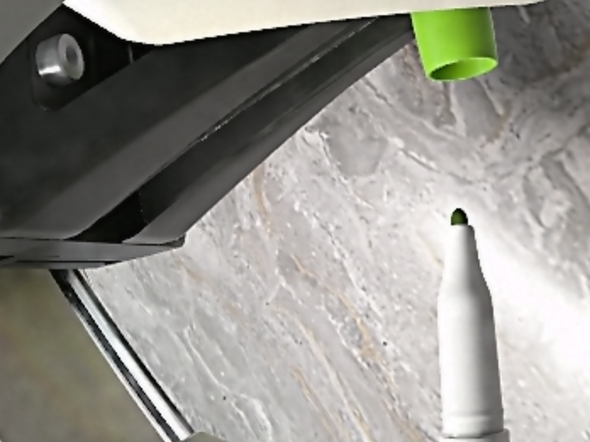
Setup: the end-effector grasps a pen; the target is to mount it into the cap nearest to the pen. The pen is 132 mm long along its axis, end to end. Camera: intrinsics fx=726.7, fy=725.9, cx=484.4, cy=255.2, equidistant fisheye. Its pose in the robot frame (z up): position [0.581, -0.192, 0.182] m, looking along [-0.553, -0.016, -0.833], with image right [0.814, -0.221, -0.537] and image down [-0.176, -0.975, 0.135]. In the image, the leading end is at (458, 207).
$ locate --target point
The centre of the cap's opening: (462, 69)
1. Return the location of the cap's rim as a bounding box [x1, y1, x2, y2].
[430, 58, 493, 80]

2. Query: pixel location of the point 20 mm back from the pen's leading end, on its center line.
(468, 346)

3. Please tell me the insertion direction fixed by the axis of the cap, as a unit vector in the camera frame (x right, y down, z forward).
[-0.20, -0.98, 0.02]

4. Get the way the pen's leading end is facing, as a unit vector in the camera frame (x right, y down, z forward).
[-0.07, -0.99, 0.10]

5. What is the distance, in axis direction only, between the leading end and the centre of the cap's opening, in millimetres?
20 mm

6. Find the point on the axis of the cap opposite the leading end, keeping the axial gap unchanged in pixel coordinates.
(489, 201)

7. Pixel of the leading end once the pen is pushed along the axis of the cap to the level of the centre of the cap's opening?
(432, 75)

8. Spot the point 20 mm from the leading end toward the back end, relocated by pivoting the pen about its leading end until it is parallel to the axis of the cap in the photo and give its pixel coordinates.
(485, 343)

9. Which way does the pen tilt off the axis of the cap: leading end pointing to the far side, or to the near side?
far side

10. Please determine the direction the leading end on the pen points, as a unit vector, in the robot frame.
[0.06, 0.98, -0.18]

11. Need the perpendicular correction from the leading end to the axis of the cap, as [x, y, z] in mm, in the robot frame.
[3.6, -0.1, -2.8]

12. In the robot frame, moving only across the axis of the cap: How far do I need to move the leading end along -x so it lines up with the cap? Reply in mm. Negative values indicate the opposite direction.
-4

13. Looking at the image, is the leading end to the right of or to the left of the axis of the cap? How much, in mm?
left, 5 mm

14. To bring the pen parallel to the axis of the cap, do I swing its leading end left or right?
left

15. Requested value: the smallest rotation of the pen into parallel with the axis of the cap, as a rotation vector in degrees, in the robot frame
[8, 0, 4]
